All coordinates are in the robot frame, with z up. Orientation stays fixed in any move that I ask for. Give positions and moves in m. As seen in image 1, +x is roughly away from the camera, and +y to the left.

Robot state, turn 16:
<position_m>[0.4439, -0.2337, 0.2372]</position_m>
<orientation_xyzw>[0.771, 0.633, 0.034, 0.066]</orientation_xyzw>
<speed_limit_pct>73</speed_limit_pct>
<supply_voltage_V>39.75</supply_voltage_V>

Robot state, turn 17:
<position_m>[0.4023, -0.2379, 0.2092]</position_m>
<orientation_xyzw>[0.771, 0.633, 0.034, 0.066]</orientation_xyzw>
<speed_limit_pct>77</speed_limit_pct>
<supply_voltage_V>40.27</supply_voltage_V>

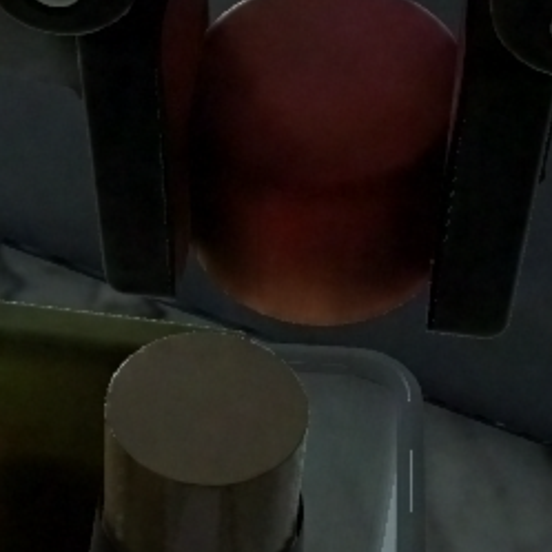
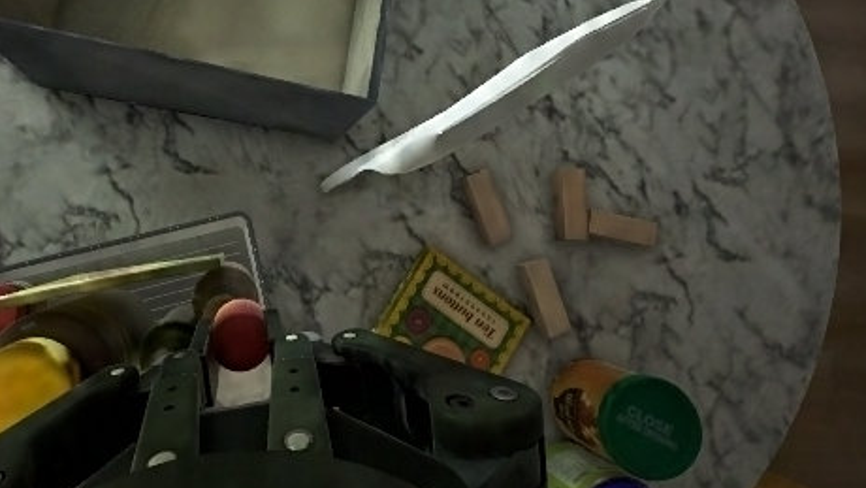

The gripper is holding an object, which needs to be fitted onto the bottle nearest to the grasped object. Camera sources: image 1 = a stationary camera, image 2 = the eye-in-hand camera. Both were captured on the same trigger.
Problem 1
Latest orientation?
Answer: [0.771, 0.633, 0.034, 0.066]
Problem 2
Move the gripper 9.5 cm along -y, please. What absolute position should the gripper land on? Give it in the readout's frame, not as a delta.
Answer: [0.4023, -0.3329, 0.2092]
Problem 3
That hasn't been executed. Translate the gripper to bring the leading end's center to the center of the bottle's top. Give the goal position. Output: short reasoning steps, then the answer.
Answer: Now at [0.4023, -0.2379, 0.2092]
Move by [0.0006, 0.0096, -0.0282]
x: 0.4023 + 0.0006 = 0.4029
y: -0.2379 + 0.0096 = -0.2283
z: 0.2092 - 0.0282 = 0.1810
Answer: [0.4029, -0.2283, 0.1810]
